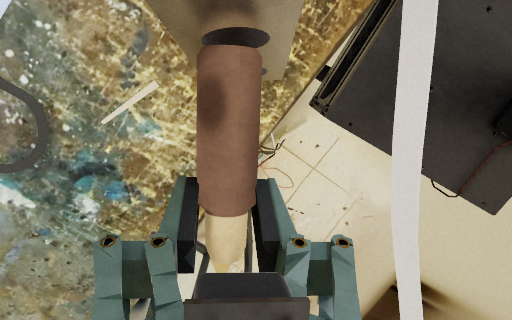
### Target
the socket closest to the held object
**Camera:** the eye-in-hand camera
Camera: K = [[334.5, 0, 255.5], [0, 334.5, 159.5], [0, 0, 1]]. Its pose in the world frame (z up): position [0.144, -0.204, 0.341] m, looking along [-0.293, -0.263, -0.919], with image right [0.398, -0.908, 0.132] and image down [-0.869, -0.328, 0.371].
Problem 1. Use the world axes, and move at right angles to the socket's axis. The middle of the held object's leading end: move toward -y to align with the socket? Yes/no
yes
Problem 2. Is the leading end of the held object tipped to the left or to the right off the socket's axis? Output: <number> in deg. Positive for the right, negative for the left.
4.8
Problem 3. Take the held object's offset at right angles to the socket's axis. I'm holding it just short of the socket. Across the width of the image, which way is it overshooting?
To the left.
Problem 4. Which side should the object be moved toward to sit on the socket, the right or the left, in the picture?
right
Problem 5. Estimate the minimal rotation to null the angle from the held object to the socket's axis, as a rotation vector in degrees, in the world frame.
[-3, 9, 4]
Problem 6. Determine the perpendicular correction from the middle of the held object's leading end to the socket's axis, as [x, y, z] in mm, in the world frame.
[1.3, -2.9, 0.0]
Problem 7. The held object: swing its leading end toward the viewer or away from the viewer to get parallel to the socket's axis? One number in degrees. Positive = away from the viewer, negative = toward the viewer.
9.3
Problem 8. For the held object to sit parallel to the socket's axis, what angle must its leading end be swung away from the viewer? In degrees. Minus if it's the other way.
9.3
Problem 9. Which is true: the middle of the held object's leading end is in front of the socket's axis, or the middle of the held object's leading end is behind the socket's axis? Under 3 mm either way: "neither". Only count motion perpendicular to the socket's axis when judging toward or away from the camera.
neither
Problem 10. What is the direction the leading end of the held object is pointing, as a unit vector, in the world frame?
[0.92, 0.33, -0.21]
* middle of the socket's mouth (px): (235, 40)
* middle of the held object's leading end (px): (230, 49)
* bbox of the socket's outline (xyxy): [200, 26, 270, 51]
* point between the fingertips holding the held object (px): (226, 193)
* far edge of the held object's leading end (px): (230, 53)
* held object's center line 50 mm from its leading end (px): (228, 142)
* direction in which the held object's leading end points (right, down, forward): [0.03, -0.99, -0.17]
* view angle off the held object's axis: 81.5°
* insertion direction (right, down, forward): [-0.06, -1.00, -0.01]
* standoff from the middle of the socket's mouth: 4.8 mm
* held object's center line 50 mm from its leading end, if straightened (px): (235, 143)
